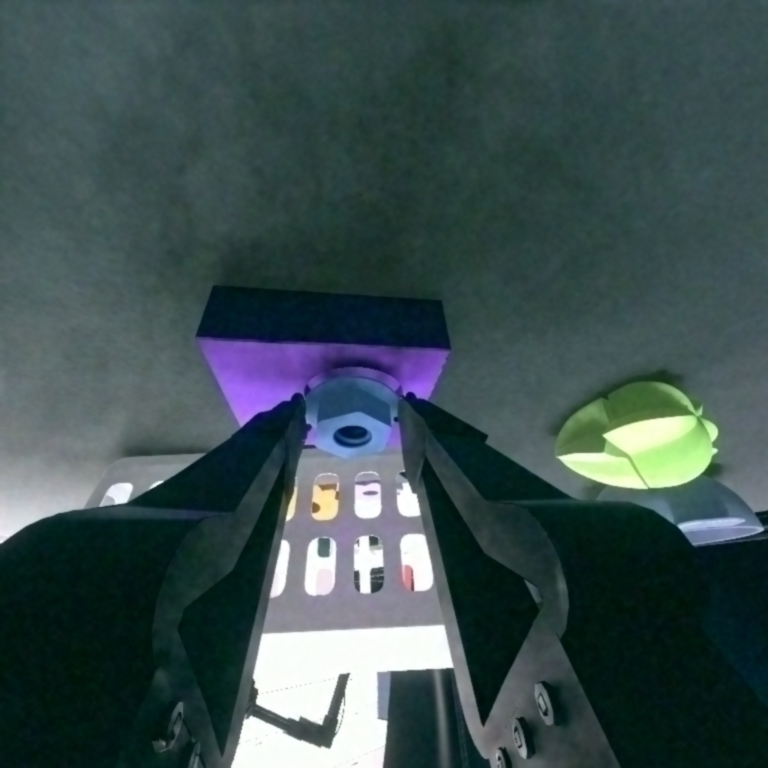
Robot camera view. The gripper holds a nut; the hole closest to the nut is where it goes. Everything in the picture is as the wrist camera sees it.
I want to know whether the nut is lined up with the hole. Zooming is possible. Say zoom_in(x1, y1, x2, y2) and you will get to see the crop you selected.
zoom_in(260, 270, 490, 500)
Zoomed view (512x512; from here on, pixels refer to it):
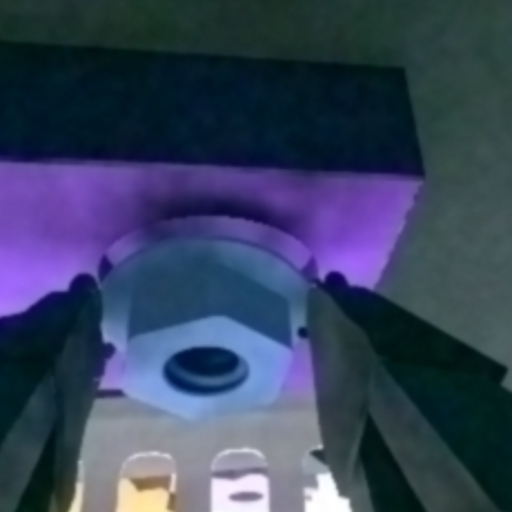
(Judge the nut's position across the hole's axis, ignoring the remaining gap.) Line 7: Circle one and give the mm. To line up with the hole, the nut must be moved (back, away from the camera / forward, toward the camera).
Back, away from the camera, 8.9 mm
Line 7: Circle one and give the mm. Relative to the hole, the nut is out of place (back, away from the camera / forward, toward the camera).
Forward, toward the camera, 8.9 mm
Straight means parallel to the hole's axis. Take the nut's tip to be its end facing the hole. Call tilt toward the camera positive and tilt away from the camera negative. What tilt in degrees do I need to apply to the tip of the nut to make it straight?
+10°
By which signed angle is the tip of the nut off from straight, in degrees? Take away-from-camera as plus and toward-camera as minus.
+10°
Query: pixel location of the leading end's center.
(206, 307)
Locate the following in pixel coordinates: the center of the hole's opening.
(209, 280)
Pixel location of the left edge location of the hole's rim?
(98, 280)
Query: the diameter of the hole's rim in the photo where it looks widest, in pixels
221
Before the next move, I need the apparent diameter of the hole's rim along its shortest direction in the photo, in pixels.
115
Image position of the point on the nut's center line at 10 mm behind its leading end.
(206, 359)
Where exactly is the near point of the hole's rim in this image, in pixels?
(210, 215)
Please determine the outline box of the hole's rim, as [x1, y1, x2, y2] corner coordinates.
[97, 216, 318, 331]
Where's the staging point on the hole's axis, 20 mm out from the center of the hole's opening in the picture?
(208, 385)
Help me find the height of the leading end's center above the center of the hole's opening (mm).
10.5
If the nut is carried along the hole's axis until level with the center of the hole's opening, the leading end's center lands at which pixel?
(206, 253)
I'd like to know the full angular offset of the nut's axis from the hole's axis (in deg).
10
